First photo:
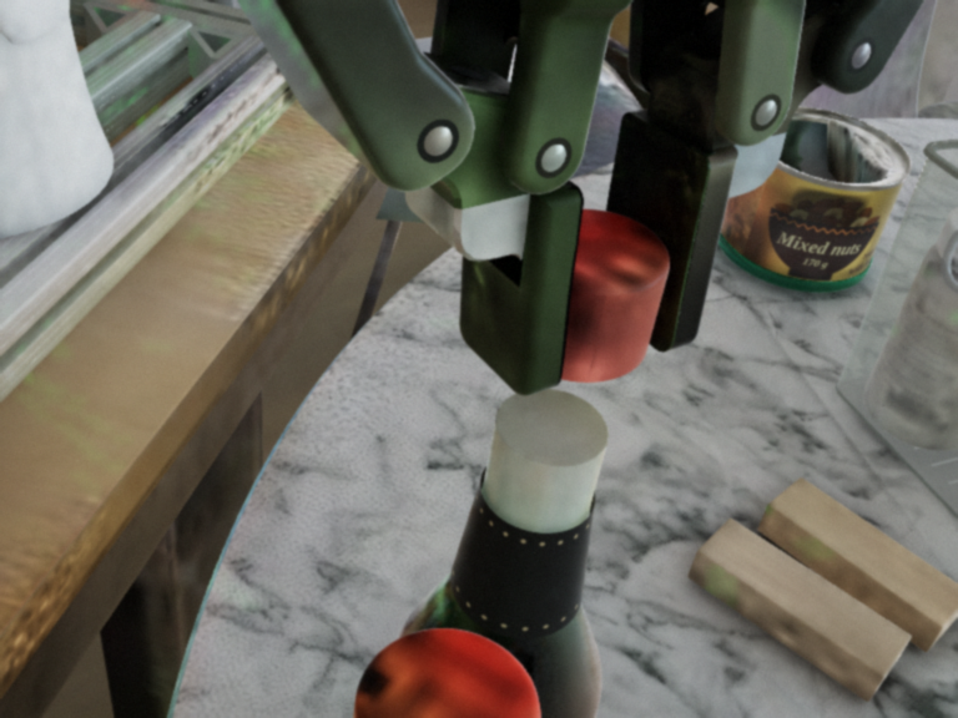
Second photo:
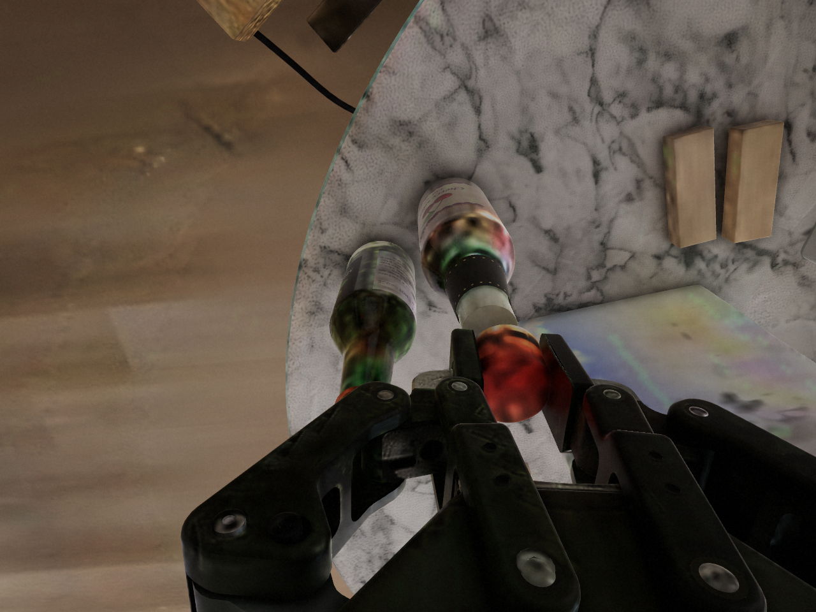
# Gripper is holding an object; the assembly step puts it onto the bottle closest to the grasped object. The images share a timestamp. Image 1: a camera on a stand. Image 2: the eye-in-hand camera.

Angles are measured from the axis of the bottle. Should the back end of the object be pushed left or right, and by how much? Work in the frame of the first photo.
Right, 2°
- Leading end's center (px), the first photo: x=576, y=336
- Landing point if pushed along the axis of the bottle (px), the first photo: x=556, y=420
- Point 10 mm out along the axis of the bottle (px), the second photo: x=494, y=343
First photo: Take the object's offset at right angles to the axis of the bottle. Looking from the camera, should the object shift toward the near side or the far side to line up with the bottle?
Near side
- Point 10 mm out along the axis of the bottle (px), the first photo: x=561, y=384
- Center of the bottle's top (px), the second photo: x=490, y=330
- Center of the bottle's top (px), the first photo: x=552, y=425
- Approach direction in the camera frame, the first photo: [-0.12, 0.77, 0.63]
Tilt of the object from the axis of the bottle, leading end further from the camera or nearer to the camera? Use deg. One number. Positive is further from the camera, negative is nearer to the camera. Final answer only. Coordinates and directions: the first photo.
1
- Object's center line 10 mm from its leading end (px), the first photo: x=584, y=290
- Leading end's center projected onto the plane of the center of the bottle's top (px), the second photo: x=494, y=329
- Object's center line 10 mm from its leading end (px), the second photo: x=507, y=372
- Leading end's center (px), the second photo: x=503, y=356
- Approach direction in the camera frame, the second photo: [0.00, -0.43, 0.90]
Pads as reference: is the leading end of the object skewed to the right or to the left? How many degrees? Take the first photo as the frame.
1° right
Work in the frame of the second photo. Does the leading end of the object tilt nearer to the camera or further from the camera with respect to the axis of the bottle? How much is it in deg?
2° further
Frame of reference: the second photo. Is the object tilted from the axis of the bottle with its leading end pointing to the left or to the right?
Right
